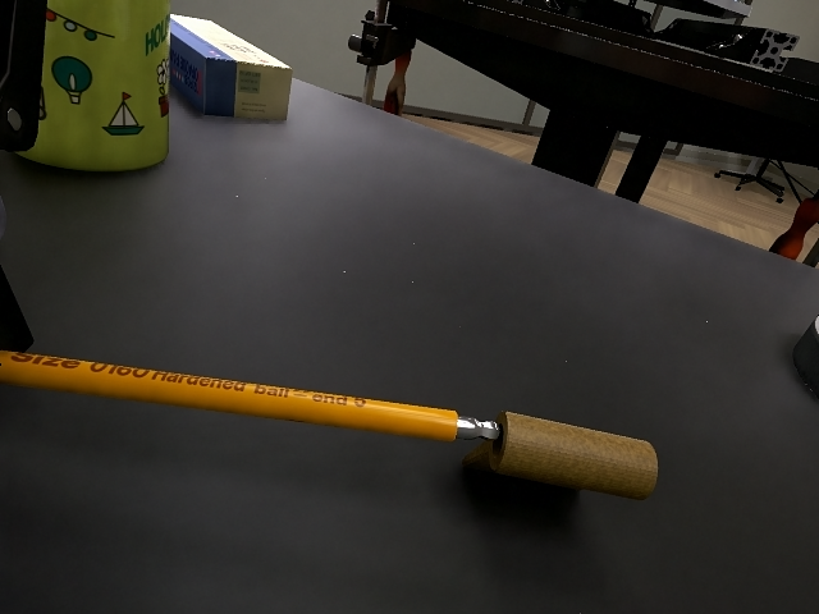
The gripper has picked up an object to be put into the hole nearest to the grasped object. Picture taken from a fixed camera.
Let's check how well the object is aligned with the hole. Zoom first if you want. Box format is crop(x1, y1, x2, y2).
crop(380, 330, 530, 480)
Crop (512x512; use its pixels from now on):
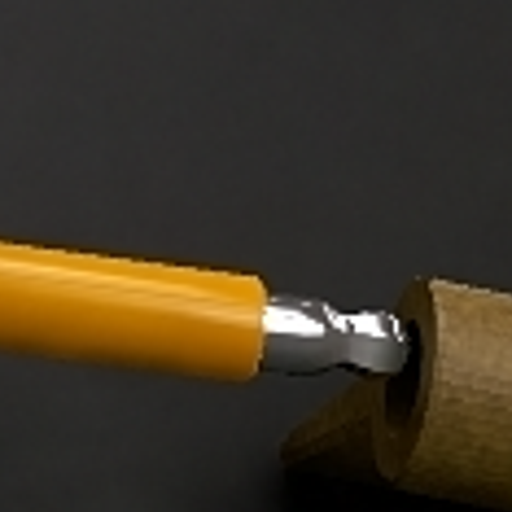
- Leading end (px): (402, 349)
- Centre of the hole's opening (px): (403, 377)
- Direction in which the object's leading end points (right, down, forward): [0.98, 0.15, 0.09]
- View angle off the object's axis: 74°
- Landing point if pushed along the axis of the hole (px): (415, 352)

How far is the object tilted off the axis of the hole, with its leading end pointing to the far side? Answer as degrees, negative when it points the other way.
0

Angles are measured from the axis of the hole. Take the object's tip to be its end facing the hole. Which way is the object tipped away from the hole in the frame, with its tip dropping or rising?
rising

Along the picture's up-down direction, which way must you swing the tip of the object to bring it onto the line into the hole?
Downward

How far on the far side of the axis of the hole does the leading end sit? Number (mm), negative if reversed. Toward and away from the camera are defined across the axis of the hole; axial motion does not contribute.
-2.2
